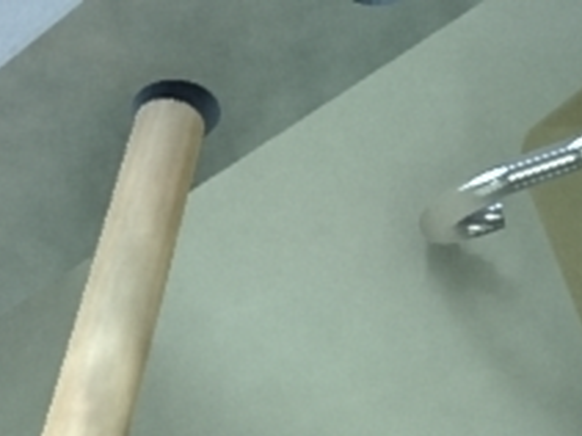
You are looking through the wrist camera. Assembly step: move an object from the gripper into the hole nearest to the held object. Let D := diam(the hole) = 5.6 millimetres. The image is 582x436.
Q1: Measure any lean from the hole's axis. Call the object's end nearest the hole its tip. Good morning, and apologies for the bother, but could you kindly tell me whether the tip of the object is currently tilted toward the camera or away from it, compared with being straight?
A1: Toward

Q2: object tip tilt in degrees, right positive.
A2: 5.9

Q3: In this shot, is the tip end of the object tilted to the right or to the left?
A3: It's tilted to the right.

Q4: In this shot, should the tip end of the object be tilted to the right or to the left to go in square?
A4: It should be tilted to the left.

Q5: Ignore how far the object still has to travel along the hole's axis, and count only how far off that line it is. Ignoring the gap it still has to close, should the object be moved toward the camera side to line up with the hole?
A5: No

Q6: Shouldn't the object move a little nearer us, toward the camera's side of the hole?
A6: No

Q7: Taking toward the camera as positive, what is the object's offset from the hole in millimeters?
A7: 2.2 mm
